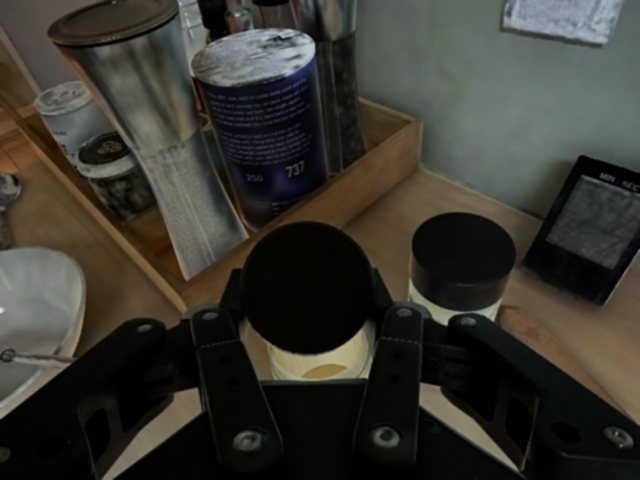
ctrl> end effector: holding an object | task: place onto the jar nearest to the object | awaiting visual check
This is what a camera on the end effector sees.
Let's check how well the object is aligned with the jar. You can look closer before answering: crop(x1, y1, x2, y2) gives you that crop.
crop(200, 220, 420, 440)
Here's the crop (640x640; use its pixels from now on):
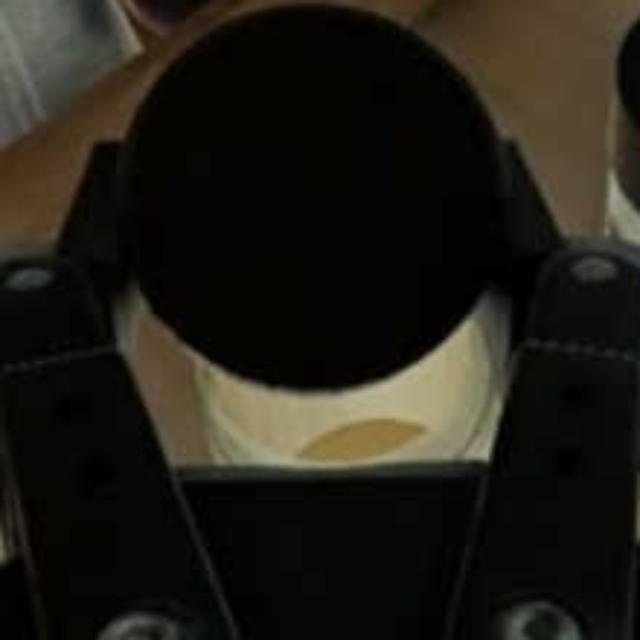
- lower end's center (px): [310, 203]
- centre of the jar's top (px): [338, 334]
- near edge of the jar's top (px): [368, 472]
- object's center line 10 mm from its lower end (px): [314, 188]
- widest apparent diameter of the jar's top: 295 px
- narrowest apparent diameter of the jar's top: 256 px
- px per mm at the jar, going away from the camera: 5.7
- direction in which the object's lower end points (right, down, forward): [-0.08, 0.30, 0.95]
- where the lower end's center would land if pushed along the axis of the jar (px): [338, 333]
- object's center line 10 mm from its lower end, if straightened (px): [300, 156]
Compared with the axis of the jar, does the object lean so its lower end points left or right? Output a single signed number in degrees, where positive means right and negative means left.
-5
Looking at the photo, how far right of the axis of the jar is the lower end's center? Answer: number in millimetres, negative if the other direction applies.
0.0
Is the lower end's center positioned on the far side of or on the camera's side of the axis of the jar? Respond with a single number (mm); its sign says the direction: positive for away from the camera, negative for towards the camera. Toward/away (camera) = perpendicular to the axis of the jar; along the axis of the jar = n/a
0.2
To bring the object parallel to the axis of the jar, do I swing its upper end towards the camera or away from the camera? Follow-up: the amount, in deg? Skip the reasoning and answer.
28° away
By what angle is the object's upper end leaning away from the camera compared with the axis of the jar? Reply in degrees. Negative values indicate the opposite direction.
-28
